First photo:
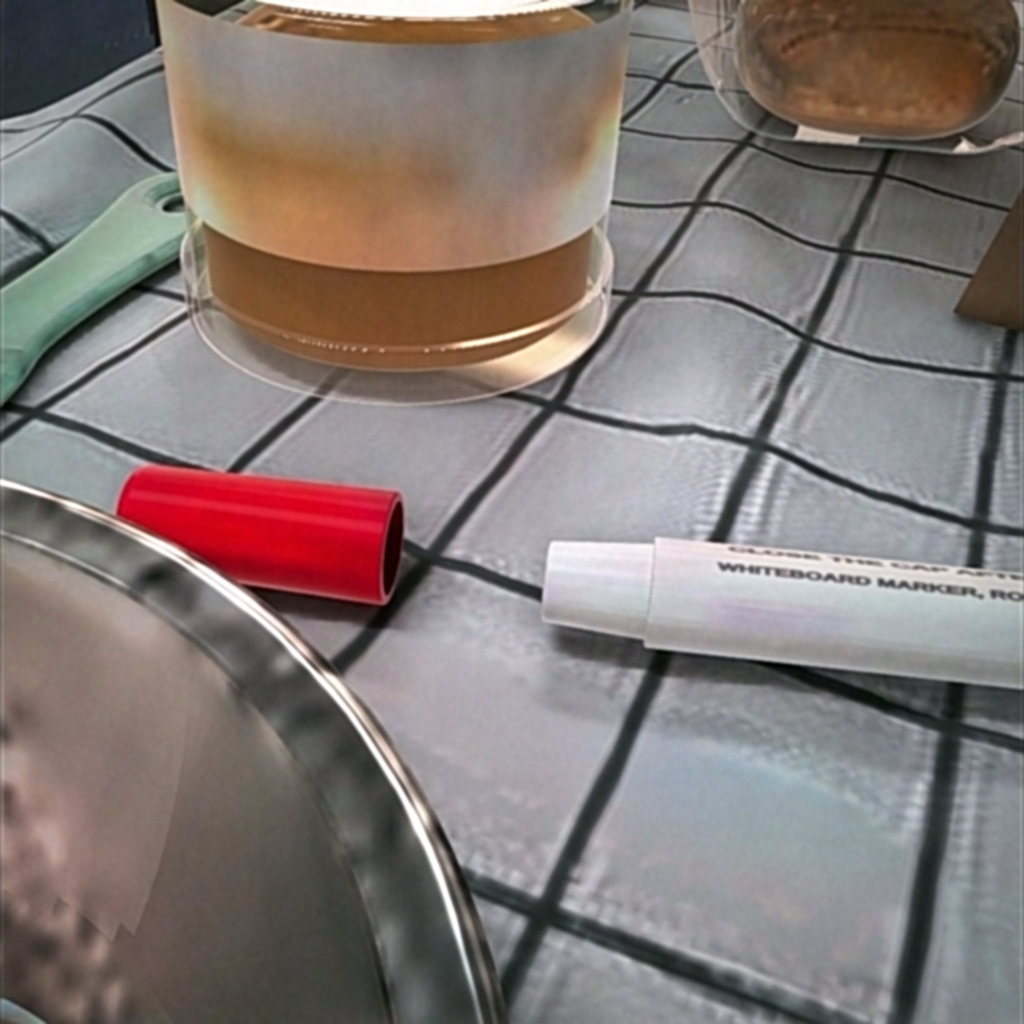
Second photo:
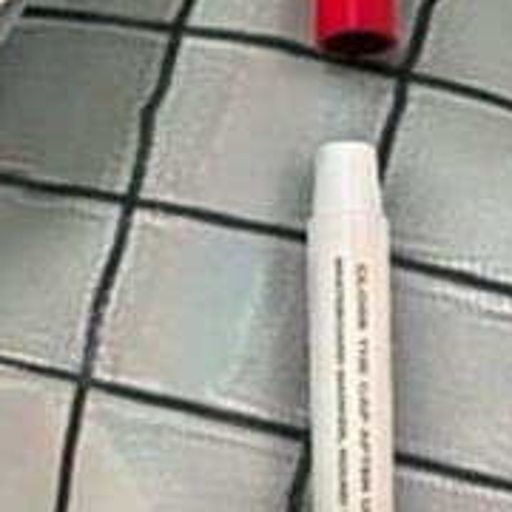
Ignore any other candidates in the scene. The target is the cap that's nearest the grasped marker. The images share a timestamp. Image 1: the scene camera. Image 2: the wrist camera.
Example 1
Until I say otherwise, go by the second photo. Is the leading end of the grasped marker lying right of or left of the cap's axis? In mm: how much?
Left, 3 mm
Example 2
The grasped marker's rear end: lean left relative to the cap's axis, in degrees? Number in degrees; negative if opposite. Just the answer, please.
1
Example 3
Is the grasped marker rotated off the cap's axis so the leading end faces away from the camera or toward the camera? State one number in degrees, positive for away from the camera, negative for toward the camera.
3
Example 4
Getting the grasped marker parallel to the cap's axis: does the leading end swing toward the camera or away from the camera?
Toward
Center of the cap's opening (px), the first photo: (393, 548)
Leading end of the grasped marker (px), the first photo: (546, 581)
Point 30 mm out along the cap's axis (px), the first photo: (606, 575)
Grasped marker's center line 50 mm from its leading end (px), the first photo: (923, 620)
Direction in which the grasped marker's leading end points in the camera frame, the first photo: [-0.99, -0.10, 0.11]
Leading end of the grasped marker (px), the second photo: (346, 149)
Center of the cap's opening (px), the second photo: (356, 43)
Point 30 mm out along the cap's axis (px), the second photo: (362, 189)
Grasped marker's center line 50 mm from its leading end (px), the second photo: (351, 412)
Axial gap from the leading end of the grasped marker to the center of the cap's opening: 22 mm
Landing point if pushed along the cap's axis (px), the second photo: (342, 44)
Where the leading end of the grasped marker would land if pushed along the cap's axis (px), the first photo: (388, 560)
